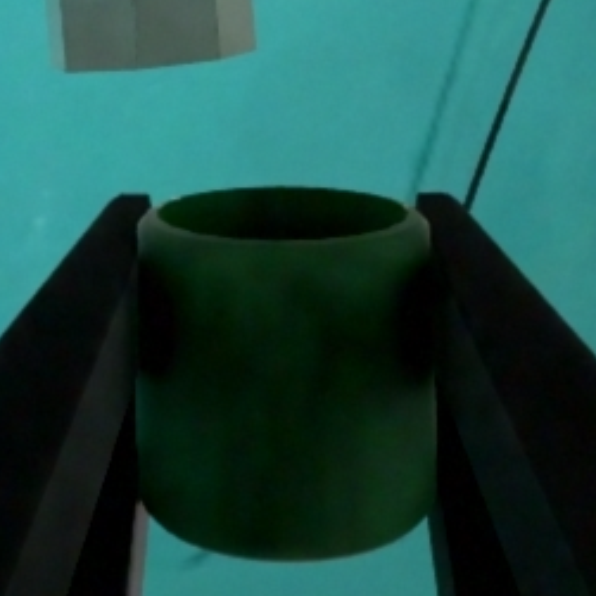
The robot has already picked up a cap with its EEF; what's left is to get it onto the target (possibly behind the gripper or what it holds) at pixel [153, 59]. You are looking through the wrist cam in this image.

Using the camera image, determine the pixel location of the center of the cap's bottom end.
[282, 210]
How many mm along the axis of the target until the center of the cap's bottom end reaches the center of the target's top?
11.5 mm
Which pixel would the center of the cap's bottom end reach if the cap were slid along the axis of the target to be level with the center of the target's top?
[267, 61]
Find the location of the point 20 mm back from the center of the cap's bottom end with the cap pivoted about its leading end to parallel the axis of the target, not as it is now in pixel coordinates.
[306, 474]
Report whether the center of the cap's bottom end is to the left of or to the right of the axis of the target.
right
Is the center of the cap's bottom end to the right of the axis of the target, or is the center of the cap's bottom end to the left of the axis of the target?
right
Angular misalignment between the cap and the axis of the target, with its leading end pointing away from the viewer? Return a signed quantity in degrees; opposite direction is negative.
-1
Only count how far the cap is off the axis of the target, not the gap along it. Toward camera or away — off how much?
11.6 mm toward the camera.
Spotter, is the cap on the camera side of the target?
Yes
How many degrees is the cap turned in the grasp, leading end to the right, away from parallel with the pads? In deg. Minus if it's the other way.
0
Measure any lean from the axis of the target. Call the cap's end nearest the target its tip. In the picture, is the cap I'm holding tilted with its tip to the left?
No
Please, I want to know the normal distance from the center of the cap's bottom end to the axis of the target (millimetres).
15.0 mm
